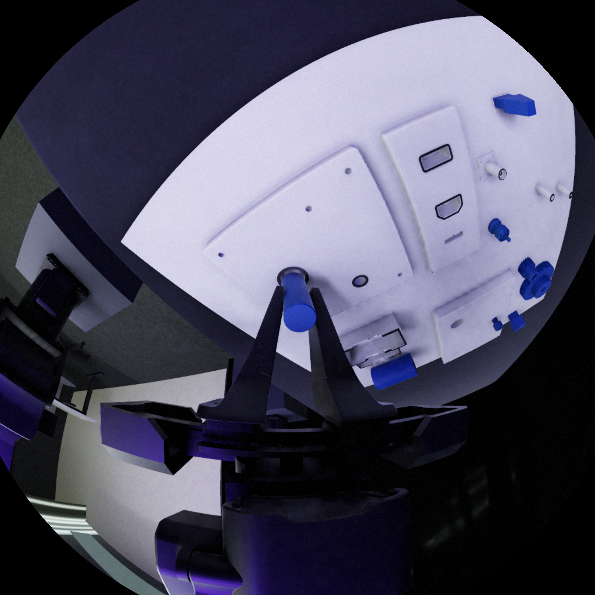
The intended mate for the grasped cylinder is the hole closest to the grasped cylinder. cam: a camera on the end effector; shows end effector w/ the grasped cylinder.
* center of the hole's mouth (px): (292, 278)
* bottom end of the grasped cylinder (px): (293, 283)
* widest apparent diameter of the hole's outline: 25 px
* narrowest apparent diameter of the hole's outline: 18 px
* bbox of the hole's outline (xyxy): [280, 269, 305, 287]
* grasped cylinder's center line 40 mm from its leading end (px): (298, 310)
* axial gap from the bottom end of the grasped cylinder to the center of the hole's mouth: 0.004 m
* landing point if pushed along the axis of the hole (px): (292, 278)
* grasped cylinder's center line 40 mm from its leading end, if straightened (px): (296, 332)

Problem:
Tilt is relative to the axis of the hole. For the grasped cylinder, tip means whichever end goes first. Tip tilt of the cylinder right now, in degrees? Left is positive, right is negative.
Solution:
+2.5°

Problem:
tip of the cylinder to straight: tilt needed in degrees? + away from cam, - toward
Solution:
-23.2°

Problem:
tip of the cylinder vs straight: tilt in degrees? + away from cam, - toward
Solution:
+23.2°
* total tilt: 23.3 deg
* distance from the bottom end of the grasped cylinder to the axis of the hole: 0.000 m
